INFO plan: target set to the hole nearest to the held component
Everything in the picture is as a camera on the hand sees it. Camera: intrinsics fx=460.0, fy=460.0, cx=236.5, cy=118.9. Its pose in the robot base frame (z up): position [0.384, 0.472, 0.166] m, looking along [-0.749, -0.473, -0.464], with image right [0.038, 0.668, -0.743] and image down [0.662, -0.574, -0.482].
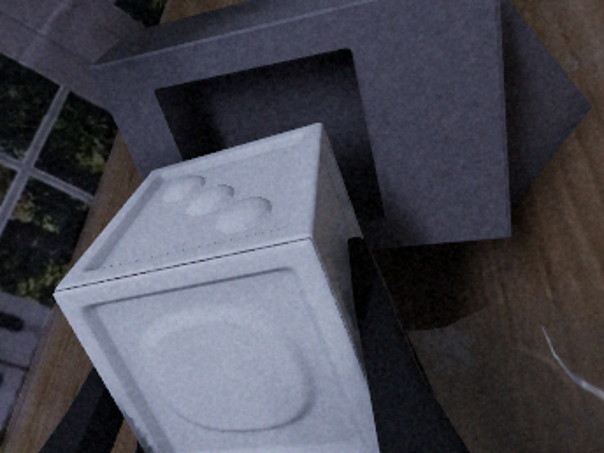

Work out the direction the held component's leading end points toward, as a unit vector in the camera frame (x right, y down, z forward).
[0.20, -0.35, 0.92]
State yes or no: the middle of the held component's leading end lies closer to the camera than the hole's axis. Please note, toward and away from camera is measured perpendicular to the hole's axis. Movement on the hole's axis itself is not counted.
No
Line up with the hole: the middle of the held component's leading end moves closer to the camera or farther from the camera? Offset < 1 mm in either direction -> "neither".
Closer
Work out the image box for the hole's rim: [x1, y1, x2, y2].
[153, 46, 385, 236]
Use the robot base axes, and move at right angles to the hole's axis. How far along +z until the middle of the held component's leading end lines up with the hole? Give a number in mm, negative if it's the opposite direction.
13.3
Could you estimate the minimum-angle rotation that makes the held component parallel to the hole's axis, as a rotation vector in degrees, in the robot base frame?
[2, 7, -6]
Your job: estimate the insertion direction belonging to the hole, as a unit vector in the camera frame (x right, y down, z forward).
[0.18, -0.49, 0.85]
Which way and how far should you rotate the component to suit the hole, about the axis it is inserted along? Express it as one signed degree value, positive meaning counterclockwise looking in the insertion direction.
-6°
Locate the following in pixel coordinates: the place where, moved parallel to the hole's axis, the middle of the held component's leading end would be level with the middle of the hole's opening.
[266, 213]
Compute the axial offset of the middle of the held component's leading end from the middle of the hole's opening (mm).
5.4
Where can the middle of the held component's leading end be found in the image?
[264, 225]
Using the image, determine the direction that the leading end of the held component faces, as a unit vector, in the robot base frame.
[-0.91, -0.10, -0.41]
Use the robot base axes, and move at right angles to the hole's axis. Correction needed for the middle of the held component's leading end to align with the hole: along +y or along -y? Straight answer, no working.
+y
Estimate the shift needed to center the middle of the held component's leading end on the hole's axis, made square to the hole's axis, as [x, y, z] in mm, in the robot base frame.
[-4.1, 16.4, 13.3]
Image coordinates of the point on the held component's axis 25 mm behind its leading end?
[249, 282]
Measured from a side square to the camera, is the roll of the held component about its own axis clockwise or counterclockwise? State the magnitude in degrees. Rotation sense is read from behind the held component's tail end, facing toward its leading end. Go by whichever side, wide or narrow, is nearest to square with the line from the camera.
33° counterclockwise
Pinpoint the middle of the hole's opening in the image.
[272, 156]
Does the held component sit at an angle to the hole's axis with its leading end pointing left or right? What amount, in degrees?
2° right
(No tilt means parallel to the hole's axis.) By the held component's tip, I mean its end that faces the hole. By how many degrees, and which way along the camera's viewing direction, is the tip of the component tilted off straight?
9° away from the camera
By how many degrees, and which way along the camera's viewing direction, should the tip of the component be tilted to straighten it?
9° toward the camera
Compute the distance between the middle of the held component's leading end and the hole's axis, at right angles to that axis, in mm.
21.4
